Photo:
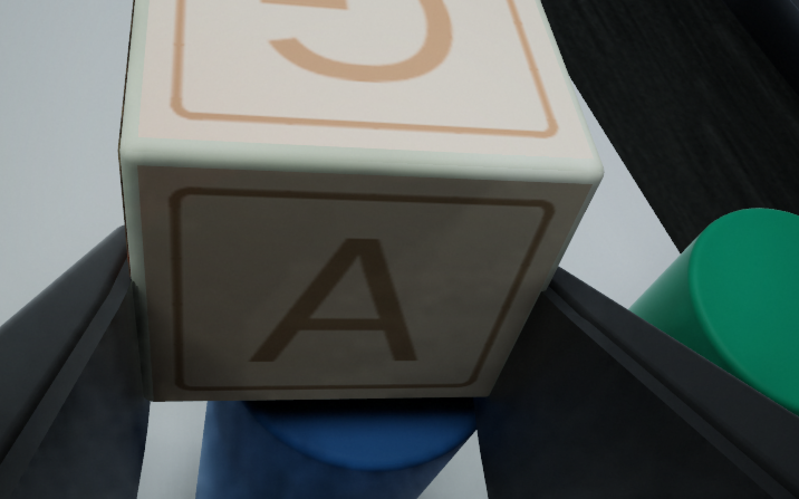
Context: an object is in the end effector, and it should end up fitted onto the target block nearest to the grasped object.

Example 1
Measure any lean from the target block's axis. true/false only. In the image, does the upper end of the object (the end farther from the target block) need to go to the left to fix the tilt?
false
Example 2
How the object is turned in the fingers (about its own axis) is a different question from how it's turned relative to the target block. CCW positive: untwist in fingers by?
-3°
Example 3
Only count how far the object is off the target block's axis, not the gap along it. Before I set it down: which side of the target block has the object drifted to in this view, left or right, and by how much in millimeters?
Left, 6.4 millimeters
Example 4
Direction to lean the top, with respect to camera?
Toward the camera.
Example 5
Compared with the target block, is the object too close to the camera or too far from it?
Too far
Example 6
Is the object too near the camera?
No
